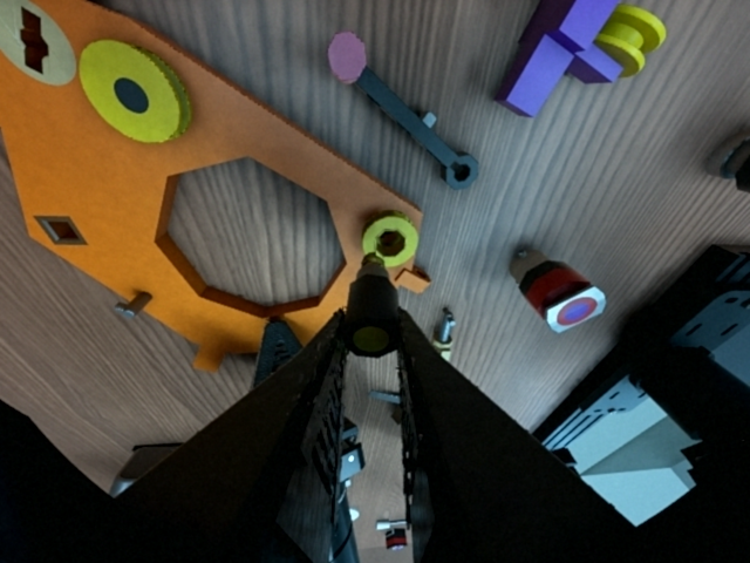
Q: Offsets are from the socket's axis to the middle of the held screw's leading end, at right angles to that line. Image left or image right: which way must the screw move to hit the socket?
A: Image right

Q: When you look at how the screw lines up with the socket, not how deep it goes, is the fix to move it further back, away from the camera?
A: Yes

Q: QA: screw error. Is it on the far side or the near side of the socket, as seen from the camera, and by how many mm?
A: Near side, 6.0 mm

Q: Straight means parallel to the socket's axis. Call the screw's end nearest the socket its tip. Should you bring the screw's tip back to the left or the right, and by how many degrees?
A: The left, 6°

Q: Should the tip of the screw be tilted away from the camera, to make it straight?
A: No

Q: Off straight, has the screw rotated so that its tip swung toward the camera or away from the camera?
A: Away from the camera

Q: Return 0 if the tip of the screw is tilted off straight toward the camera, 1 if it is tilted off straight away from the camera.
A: 1
